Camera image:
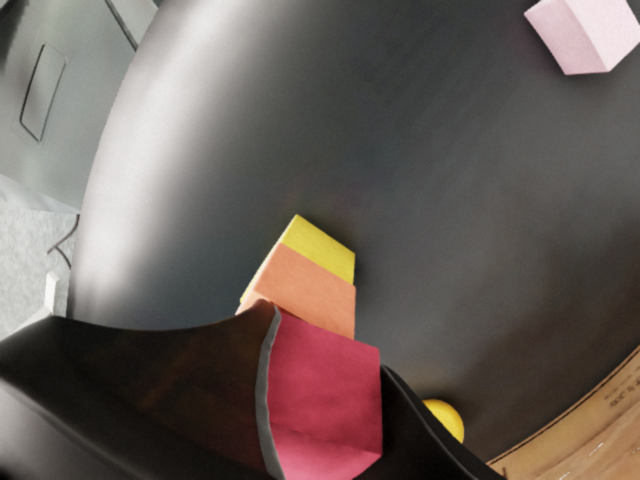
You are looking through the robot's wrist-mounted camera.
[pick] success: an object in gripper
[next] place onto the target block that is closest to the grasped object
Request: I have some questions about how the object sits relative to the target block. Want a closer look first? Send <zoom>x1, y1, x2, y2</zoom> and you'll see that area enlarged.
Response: <zoom>130, 140, 470, 480</zoom>
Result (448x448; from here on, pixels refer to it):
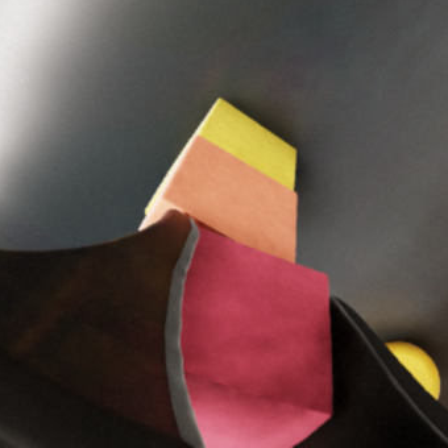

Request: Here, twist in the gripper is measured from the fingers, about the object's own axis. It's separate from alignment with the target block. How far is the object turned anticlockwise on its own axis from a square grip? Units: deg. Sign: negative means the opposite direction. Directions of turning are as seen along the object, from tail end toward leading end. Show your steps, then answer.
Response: Across its leading end, its midline runs from (153, 269) to (297, 321)
Square in the fingers, that would run from (158, 259) to (289, 329)
So it's rolled about 11° anticlockwise
Answer: 11

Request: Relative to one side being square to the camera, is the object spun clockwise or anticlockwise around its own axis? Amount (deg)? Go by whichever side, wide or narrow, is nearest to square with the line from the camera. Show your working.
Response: Across its leading end, its midline runs from (153, 269) to (297, 321)
Square to the camera, that would run from (151, 278) to (302, 313)
So it's rolled about 10° clockwise
Answer: Clockwise, 10°

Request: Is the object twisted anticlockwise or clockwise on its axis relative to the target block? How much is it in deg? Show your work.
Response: Across its leading end, its midline runs from (153, 269) to (297, 321)
Matched to the target block, that would run from (158, 259) to (290, 329)
So it's rolled about 11° anticlockwise
Answer: Anticlockwise, 11°

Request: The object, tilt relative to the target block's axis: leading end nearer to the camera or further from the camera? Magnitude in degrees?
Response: Further, 1°

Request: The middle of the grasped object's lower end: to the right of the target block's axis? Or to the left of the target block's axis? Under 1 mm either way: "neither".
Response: Right

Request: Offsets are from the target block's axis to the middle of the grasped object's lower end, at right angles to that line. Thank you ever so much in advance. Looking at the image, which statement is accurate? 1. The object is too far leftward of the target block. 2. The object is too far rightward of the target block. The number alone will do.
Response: 2

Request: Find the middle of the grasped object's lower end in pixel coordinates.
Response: (226, 297)

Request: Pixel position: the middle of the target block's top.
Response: (194, 283)

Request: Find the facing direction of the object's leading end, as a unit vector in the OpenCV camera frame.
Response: [0.12, -0.38, 0.92]

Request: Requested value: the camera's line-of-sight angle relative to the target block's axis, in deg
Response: 46°

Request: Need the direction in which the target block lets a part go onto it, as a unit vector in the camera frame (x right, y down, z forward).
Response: [0.12, -0.39, 0.91]

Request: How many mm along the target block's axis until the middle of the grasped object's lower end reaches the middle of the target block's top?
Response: 2.5 mm

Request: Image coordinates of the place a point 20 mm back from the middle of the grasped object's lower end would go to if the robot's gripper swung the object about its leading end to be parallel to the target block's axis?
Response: (210, 365)

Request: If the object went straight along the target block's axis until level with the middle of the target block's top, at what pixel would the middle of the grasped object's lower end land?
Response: (228, 290)

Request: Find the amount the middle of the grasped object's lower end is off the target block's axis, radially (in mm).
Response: 8.3 mm
